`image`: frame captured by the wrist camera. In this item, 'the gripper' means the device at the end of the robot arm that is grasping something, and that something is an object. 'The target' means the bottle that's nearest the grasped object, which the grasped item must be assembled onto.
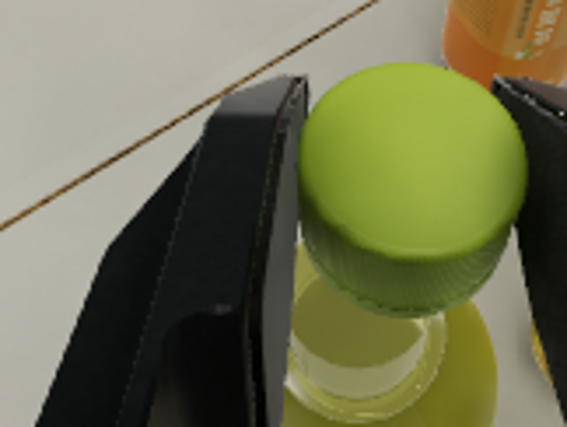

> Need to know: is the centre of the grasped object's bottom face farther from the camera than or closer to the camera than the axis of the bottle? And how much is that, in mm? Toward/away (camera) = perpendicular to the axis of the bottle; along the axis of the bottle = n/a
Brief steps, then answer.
Leading end at [402, 215], bottle at [357, 288]
Gap along the axis ≈ 17.4 mm
Pushed straight on, it lands at [396, 265]
Its miss has a component of 26.4 px farther from the camera
Scale that way ≈ 6.07 px/mm
Offset = 26.4 / 6.07 = 4.3 mm
So: farther, 4.3 mm
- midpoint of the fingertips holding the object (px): [400, 81]
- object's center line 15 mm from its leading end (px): [410, 161]
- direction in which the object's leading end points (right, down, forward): [-0.01, 0.64, 0.77]
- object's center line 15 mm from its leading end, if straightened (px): [408, 160]
